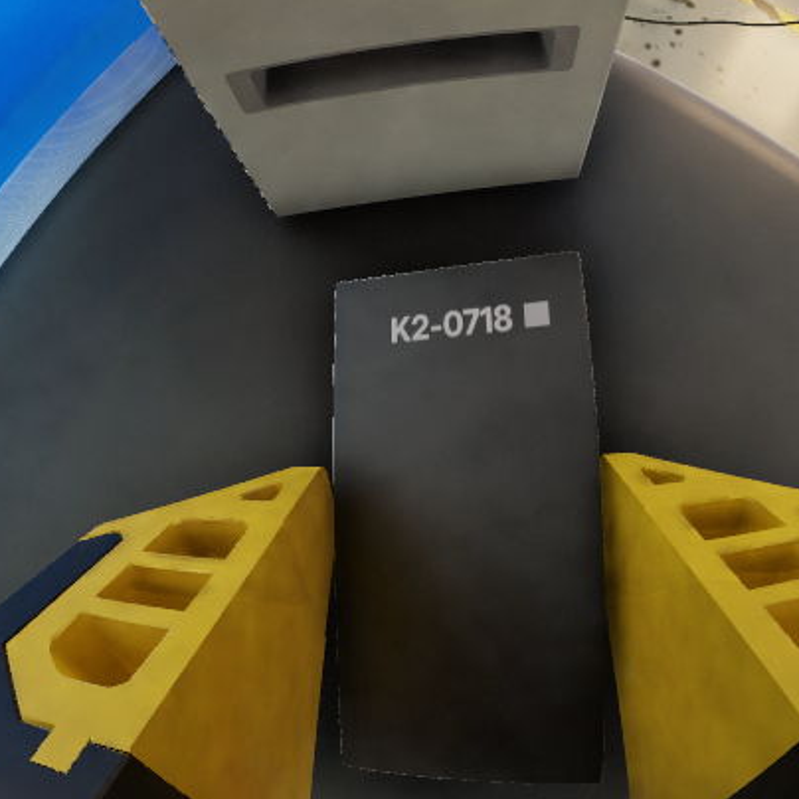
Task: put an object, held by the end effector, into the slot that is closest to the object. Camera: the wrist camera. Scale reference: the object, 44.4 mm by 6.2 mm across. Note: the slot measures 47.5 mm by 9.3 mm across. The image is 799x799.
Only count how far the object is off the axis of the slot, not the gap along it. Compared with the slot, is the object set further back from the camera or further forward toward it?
Further back

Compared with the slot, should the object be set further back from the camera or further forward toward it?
Further forward

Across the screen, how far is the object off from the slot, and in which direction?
4 mm to the right

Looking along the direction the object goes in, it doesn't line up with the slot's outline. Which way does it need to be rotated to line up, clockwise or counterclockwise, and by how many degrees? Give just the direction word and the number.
clockwise 13

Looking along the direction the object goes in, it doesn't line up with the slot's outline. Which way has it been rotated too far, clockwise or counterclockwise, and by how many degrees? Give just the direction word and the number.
counterclockwise 13

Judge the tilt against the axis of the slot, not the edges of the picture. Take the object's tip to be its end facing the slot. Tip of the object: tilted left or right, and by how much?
Right by 5°

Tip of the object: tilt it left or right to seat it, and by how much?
Left by 5°

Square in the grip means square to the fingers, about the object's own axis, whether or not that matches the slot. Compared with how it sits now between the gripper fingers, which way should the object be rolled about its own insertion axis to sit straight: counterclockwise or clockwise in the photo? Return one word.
clockwise
